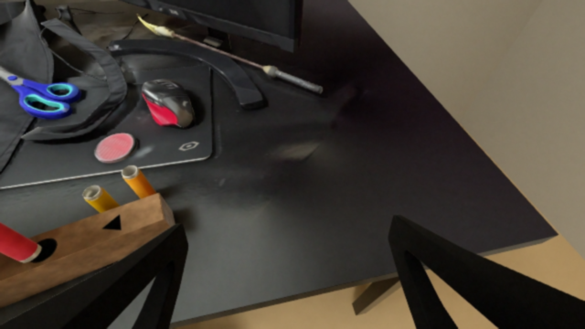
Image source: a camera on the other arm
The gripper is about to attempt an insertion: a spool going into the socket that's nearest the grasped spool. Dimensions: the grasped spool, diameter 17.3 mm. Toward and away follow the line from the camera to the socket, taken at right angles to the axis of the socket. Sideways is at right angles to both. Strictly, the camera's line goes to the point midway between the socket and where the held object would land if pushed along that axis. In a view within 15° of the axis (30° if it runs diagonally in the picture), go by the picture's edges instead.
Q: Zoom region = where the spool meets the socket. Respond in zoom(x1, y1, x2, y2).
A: zoom(0, 200, 100, 300)
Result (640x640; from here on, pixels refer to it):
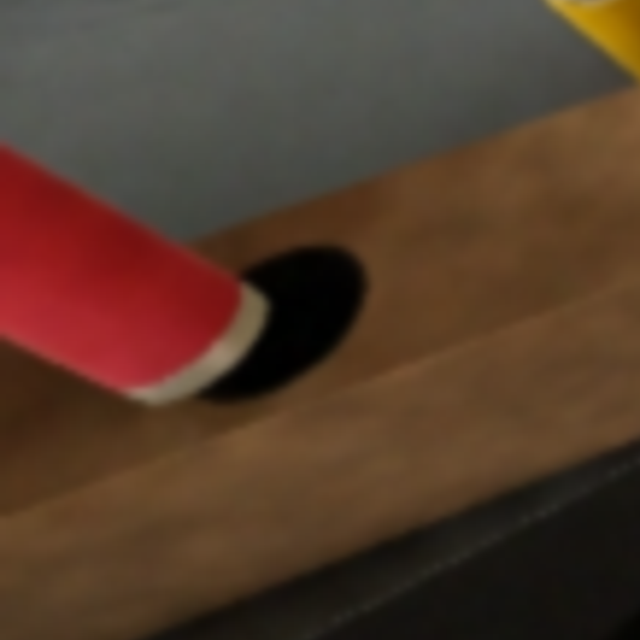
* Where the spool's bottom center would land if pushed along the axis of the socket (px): (228, 358)
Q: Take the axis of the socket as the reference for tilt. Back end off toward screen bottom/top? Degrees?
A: Toward screen top, 2.2°
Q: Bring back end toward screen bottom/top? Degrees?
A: Toward screen bottom, 2.2°
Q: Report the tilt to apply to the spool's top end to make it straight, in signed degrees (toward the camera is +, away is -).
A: +11.9°
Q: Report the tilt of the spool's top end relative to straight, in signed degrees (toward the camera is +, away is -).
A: -11.9°
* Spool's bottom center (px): (204, 347)
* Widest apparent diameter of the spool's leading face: 161 px
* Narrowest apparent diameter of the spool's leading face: 67 px
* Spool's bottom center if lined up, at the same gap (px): (251, 310)
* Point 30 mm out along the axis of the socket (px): (109, 238)
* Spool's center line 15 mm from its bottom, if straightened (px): (119, 307)
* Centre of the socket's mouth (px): (274, 321)
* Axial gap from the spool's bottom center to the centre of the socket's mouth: 4.5 mm
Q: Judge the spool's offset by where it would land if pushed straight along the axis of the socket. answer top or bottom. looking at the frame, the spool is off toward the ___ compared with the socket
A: bottom
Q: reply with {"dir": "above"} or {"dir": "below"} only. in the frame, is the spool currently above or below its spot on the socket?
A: {"dir": "below"}
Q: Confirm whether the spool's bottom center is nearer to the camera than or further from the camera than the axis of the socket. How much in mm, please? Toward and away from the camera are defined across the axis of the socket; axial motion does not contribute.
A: 1.3 mm further
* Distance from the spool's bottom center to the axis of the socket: 6.4 mm
